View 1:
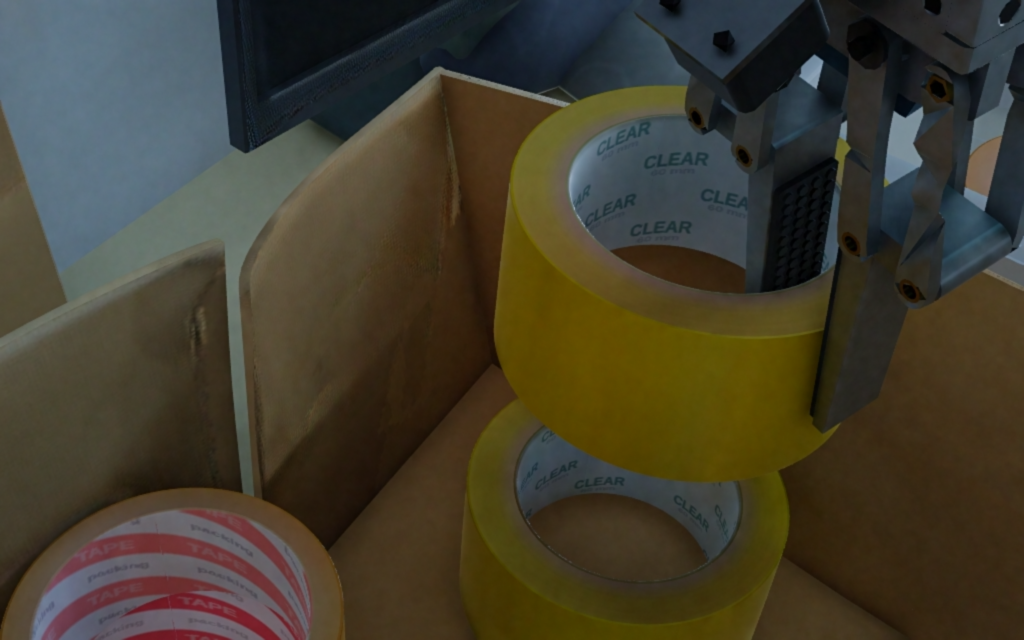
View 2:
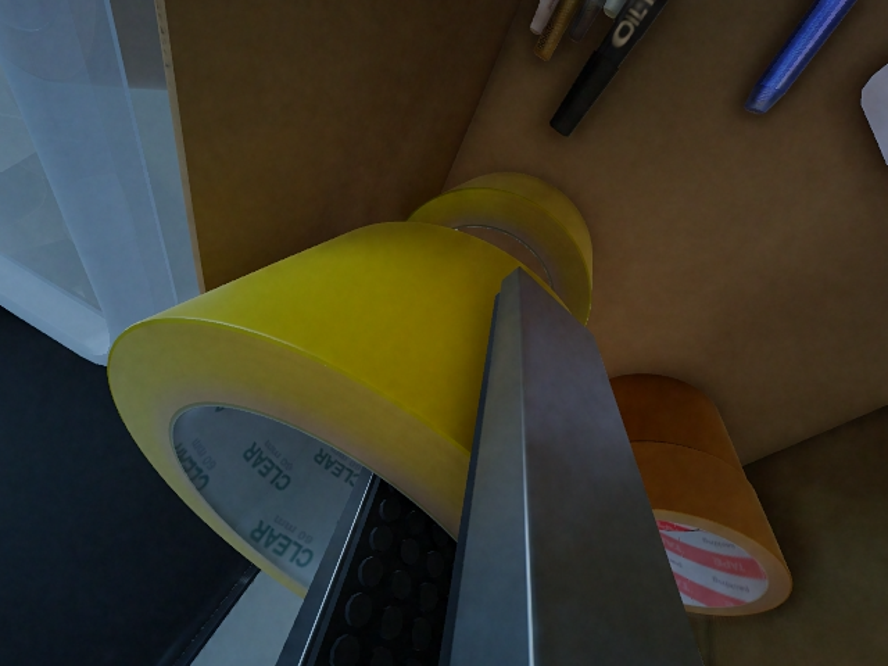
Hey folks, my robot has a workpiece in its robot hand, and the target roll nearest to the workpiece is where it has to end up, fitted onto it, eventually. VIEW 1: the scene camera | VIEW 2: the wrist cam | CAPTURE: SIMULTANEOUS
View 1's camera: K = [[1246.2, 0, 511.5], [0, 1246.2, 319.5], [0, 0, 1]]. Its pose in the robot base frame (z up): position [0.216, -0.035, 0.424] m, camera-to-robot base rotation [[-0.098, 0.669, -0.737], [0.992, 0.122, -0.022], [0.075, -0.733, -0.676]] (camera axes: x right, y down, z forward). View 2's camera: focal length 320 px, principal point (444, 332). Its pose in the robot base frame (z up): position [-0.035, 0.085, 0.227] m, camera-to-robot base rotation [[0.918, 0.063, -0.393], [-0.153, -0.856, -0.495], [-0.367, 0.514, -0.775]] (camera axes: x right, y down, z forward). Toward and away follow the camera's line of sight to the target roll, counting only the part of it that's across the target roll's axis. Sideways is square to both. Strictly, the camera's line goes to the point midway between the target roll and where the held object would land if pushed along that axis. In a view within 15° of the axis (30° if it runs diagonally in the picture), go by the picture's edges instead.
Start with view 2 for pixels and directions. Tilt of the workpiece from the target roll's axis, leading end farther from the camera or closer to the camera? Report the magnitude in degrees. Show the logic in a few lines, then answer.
If it were straight, the workpiece would be seen about 48° from end-on
It's seen about 47° from end-on
Its back end leans 48 - 47 = 1° closer to the camera, so its leading end points farther from the camera
Answer: Farther, 1°
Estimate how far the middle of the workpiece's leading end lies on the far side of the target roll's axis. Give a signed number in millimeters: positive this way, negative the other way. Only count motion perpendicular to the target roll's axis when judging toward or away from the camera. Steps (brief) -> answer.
View 2: leading end at (425, 382), target roll at (477, 300)
View 1: leading end at (673, 341), target roll at (628, 487)
Let g be the gap along the axis, d the offset away from view 2's camera, and s the offset to the right in view 2
s ≈ 0.8 mm
In view 2 it looks 36.9 mm out along the axis: 0.51 g + 0.86 d = 36.9
In view 1 it looks 4.3 mm across the axis (right is positive): -0.88 d - 0.47 s = 4.3
Solving: g = 81.3 mm, d = -5.3 mm
Answer: -5.3
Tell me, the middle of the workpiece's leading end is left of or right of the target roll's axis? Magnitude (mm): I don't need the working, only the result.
Right, 0.8 mm
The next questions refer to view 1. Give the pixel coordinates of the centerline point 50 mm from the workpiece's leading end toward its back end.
(702, 224)
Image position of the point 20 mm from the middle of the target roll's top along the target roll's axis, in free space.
(635, 452)
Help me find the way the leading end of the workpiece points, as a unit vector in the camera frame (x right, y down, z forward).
[-0.09, 0.72, 0.69]
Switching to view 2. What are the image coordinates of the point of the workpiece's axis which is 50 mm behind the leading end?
(348, 503)
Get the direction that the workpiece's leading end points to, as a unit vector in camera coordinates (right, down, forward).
[0.35, -0.50, 0.79]
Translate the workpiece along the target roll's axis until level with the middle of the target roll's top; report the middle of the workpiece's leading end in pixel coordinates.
(482, 294)
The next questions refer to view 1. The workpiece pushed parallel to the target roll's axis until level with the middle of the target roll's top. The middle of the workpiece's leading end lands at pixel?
(638, 496)
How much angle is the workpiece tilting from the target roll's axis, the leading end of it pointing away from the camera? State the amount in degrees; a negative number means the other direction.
+1
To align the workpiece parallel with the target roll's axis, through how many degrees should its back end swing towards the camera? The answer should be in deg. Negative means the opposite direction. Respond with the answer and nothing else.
-1
